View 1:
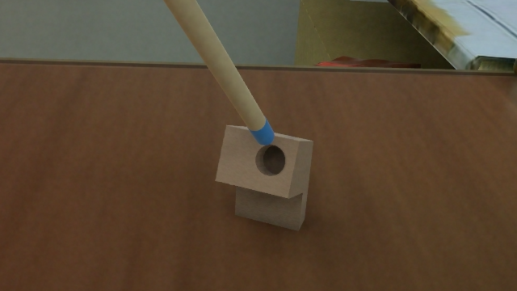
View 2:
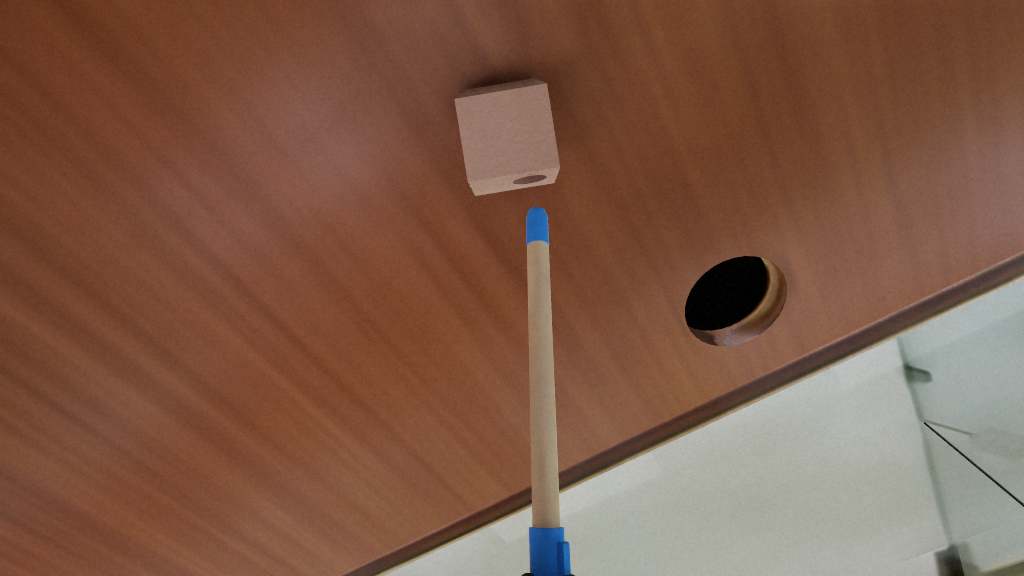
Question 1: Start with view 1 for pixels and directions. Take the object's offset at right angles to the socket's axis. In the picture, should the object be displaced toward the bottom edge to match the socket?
Yes

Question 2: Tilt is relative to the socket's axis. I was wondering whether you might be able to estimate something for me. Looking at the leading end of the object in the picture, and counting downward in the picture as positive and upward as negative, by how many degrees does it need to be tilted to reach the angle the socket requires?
-26°

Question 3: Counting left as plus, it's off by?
-2 mm

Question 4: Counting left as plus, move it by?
2 mm

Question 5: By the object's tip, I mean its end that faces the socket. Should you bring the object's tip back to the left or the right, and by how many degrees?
The left, 2°
